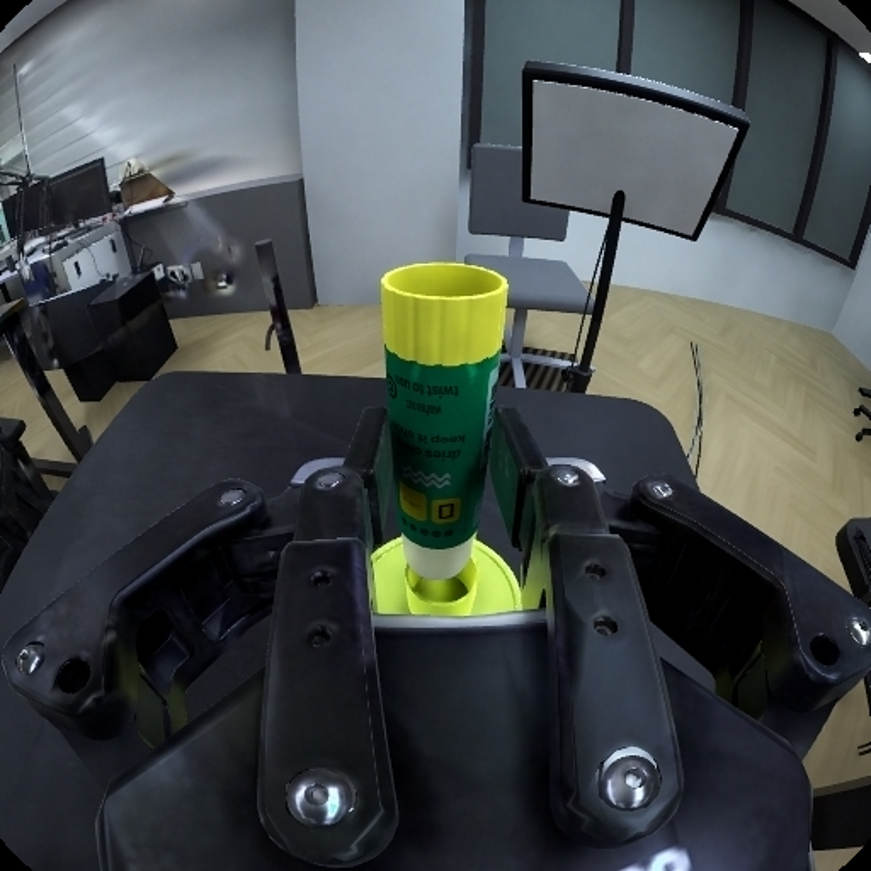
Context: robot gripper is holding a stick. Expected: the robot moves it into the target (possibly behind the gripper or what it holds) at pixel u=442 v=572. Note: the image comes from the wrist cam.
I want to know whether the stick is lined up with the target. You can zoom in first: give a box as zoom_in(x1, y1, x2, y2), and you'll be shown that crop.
zoom_in(280, 330, 660, 710)
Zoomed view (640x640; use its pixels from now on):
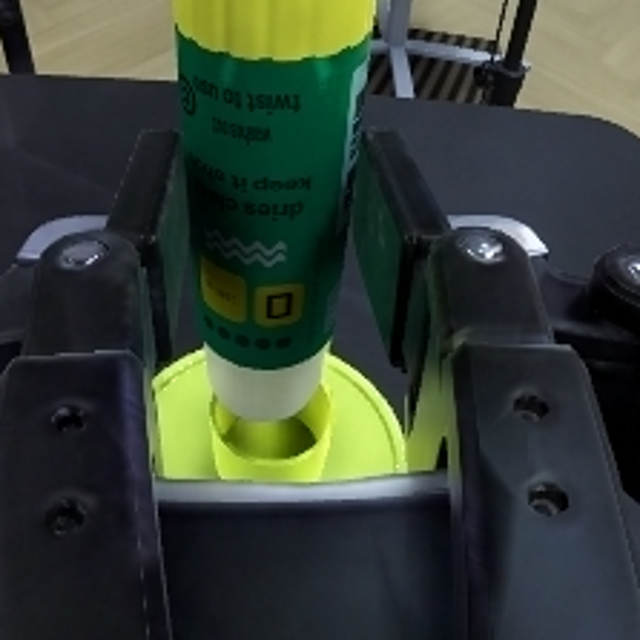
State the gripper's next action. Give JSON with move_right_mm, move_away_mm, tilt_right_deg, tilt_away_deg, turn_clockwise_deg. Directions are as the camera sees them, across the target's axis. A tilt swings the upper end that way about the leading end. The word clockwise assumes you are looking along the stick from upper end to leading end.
{"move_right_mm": 2.6, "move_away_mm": -4.8, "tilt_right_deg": 0, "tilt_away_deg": -5, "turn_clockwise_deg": 0}
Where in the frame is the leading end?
[264, 379]
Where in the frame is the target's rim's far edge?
[275, 361]
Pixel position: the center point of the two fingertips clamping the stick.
[270, 180]
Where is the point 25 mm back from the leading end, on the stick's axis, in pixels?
[265, 313]
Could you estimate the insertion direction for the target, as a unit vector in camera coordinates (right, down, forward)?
[-0.02, 0.73, 0.69]
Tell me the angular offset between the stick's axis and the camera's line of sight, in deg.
34.5
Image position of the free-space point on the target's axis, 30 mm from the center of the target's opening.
[277, 342]
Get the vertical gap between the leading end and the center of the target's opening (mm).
6
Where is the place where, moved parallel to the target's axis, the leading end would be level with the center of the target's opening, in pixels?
[263, 391]
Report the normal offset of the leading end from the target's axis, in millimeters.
5
